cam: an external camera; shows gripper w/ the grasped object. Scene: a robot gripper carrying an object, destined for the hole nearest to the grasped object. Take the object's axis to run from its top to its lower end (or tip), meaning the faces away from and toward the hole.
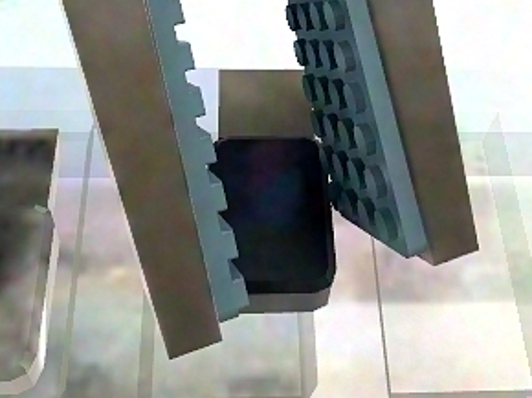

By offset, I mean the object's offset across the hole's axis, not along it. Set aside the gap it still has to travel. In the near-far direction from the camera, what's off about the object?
It's too far from the camera.

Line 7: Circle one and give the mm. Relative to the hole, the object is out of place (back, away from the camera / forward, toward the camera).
Back, away from the camera, 5.9 mm

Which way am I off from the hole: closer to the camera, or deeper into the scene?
Deeper into the scene.

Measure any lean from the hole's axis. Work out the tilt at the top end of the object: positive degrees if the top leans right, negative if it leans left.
-1.9°

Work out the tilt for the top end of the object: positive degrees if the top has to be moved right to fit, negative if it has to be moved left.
+1.9°

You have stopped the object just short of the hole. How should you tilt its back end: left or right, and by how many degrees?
Right, 1.9°

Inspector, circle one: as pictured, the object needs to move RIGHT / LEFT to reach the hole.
Left

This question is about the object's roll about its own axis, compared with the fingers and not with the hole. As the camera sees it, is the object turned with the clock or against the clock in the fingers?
with

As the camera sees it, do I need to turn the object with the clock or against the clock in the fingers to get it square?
against

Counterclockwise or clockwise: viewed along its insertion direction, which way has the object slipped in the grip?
It has slipped clockwise in the grip.

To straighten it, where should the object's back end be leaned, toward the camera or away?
It should be leaned toward the camera.

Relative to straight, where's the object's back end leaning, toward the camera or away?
It's leaning away from the camera.

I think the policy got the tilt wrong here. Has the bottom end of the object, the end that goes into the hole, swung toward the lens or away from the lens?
toward
